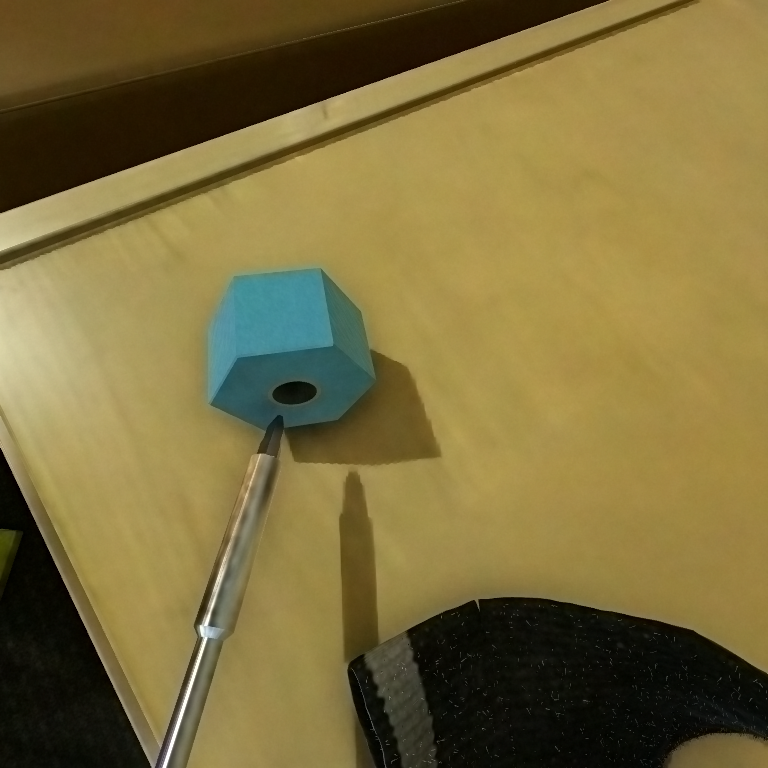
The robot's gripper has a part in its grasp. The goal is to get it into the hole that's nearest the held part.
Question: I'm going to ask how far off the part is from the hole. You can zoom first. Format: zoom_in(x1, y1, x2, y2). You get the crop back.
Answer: zoom_in(180, 350, 360, 530)
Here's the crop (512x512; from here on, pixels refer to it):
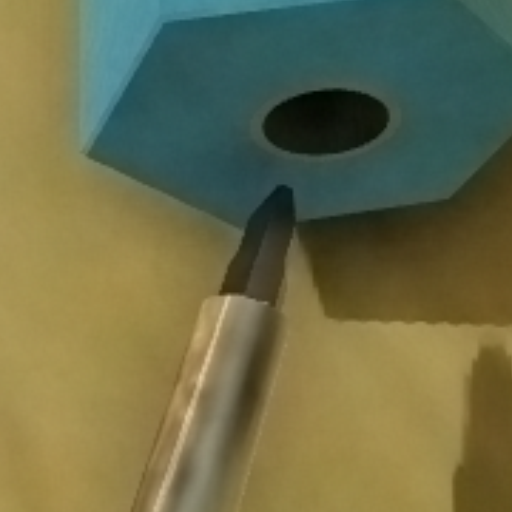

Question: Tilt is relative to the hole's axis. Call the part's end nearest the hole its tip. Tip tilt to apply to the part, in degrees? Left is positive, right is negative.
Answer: +19°

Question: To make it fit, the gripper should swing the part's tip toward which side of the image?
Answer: Left

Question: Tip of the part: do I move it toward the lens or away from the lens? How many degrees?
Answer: Toward the lens, 3°

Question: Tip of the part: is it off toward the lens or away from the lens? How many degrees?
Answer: Away from the lens, 3°

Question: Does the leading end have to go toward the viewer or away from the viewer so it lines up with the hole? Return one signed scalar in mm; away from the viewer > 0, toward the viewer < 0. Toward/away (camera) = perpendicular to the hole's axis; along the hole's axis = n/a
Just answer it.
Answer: -3.6
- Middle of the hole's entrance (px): (326, 123)
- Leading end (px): (285, 189)
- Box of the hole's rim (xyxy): [262, 89, 389, 155]
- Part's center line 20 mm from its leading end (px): (233, 355)
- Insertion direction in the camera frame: [-0.19, -0.84, 0.51]
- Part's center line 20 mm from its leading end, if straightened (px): (300, 361)
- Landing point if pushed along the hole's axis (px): (281, 144)
